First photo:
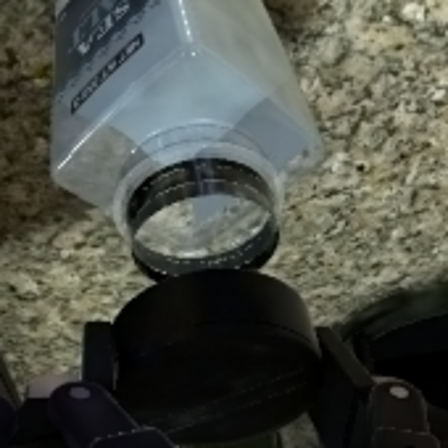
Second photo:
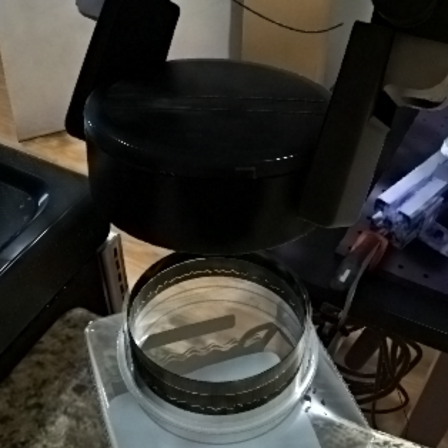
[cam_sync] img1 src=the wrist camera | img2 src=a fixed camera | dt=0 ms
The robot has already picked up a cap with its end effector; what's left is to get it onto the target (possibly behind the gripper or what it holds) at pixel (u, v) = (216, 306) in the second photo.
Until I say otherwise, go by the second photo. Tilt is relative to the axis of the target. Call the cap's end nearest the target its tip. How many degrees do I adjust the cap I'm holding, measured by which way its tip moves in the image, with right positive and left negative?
2°
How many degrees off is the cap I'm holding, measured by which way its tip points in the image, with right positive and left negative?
-2°
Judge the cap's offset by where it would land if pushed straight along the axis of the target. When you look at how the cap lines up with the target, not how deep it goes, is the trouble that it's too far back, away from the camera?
Yes
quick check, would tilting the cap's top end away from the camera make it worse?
yes
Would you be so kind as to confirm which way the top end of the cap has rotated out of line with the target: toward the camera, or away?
Away
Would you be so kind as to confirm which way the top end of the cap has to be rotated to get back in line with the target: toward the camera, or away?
Toward
